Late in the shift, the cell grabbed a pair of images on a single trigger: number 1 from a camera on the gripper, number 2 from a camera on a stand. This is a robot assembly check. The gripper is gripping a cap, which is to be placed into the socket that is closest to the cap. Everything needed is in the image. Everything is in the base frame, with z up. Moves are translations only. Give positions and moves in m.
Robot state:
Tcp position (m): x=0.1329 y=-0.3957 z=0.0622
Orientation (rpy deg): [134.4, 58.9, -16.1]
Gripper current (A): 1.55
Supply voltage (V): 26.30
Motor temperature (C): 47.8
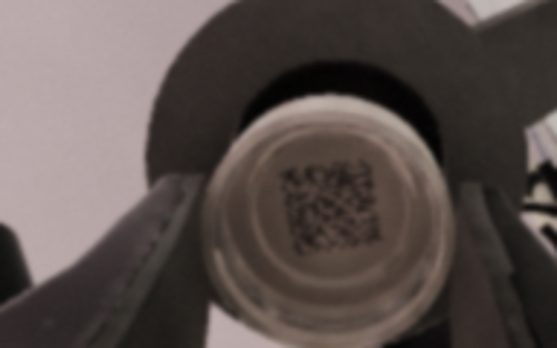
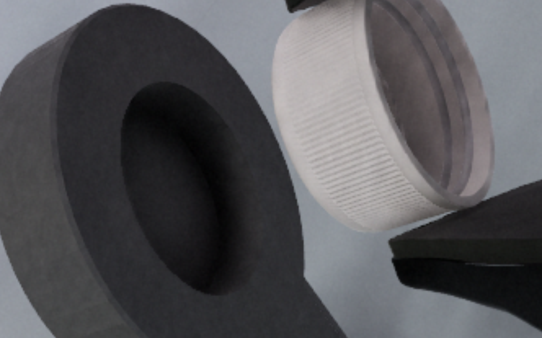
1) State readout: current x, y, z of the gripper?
x=0.1329 y=-0.3957 z=0.0622
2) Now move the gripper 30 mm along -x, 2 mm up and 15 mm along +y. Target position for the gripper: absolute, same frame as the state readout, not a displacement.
x=0.1029 y=-0.3807 z=0.0642
